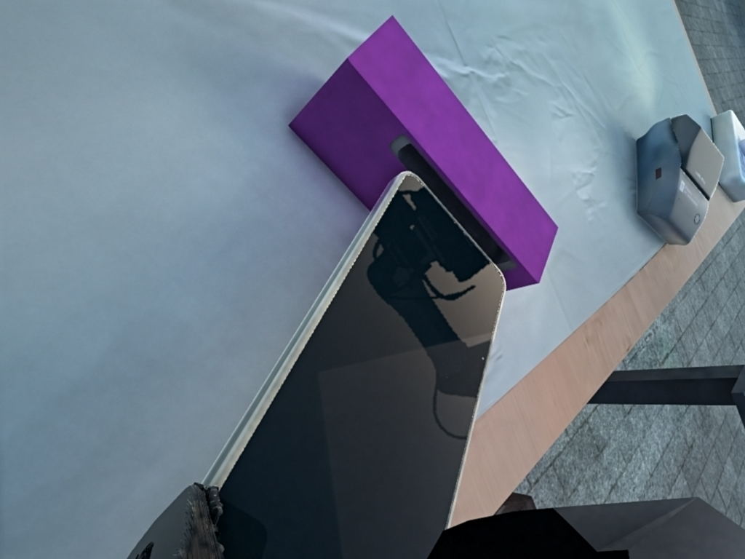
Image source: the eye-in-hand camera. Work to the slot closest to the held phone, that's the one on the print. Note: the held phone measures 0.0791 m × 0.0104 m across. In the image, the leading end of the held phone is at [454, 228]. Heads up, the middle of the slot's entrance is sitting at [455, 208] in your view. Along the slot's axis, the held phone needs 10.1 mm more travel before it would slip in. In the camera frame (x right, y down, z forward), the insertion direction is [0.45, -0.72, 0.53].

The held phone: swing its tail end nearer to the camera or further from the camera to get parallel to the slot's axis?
further

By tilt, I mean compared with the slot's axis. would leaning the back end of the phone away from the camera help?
yes

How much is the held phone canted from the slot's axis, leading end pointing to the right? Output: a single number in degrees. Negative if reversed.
-4

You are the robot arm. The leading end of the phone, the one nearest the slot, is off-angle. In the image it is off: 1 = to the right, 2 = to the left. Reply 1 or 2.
2

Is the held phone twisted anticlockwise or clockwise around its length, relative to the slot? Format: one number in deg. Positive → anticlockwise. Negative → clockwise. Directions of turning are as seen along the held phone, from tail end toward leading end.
0

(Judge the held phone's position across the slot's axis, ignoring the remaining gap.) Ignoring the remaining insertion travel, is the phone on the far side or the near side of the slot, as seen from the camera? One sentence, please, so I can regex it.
It is on the far side.

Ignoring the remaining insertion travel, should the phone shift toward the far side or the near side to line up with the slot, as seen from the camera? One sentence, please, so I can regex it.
It should shift toward the near side.

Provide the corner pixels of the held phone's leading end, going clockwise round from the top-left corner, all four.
[399, 179], [414, 169], [504, 274], [488, 280]

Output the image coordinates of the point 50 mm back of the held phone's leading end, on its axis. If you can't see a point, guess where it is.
[425, 301]

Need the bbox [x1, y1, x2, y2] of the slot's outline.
[394, 142, 511, 265]

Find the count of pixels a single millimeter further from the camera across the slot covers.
1.5

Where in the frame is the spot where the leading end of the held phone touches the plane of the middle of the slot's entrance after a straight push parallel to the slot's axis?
[461, 215]

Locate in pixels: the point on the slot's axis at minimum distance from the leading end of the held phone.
[447, 222]
